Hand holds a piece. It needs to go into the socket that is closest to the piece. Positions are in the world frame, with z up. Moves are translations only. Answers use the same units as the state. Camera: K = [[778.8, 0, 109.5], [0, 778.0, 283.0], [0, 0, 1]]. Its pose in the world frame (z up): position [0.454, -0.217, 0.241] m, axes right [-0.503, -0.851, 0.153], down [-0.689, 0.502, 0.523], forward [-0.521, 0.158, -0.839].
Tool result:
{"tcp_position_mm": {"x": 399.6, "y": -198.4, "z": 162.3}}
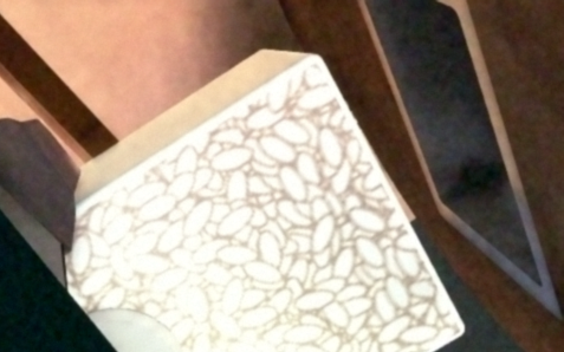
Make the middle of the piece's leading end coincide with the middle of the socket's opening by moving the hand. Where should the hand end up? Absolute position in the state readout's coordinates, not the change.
{"x": 400.3, "y": -209.3, "z": 162.4}
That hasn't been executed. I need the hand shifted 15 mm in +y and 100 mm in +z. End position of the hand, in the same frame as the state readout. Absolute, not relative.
{"x": 399.6, "y": -183.4, "z": 262.3}
